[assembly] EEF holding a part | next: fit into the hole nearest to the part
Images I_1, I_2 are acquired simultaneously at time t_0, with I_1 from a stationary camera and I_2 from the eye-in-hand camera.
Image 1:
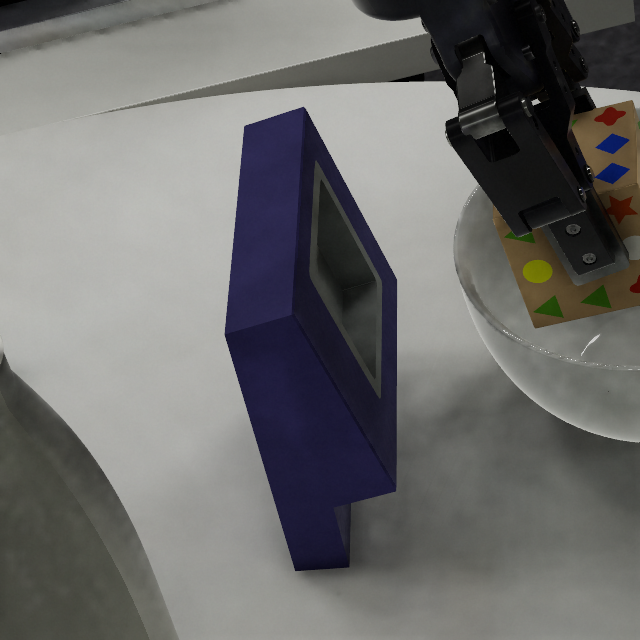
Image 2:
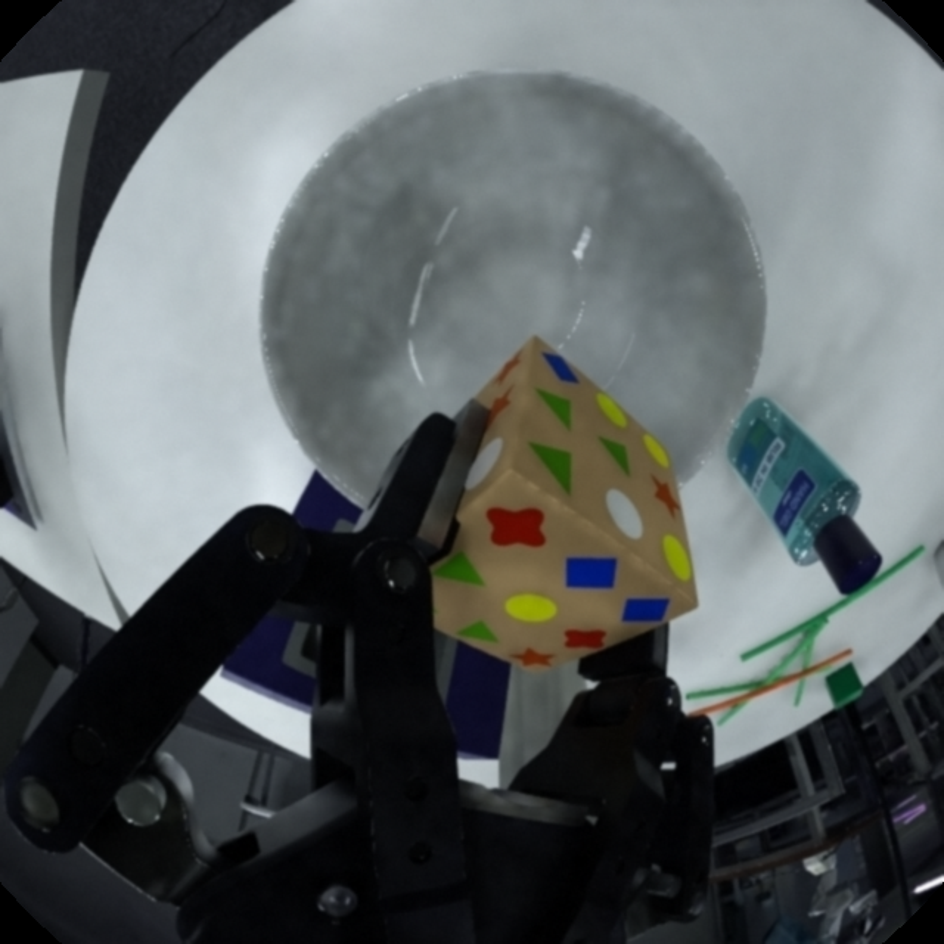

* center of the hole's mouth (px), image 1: (347, 279)
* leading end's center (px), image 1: (511, 231)
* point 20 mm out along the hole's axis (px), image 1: (396, 264)
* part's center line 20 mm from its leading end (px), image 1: (563, 219)
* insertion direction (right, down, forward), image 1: [-0.92, 0.27, 0.29]
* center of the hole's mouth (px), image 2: (386, 618)
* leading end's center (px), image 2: (475, 560)
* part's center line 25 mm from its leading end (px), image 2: (531, 519)
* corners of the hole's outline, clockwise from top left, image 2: (345, 532), (457, 586), (433, 705), (298, 655)
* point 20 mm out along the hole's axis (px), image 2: (407, 605)
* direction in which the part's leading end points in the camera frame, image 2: [-0.56, 0.55, 0.62]
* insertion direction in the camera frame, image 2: [-0.54, 0.52, 0.66]
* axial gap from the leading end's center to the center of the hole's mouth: 66.2 mm
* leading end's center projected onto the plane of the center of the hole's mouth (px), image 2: (387, 619)
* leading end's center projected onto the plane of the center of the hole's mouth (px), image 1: (347, 280)
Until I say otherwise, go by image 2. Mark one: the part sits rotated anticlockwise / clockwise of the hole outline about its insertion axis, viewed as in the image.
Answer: clockwise
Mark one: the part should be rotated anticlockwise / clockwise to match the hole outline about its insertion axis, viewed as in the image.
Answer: anticlockwise
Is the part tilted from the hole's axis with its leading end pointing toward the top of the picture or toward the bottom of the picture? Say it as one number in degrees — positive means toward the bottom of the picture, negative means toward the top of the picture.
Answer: +3.1
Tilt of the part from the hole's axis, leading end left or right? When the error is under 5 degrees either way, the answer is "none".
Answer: none
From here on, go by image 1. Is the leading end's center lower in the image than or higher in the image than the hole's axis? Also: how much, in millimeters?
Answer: 0.4 mm lower
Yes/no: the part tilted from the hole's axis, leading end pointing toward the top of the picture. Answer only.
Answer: yes
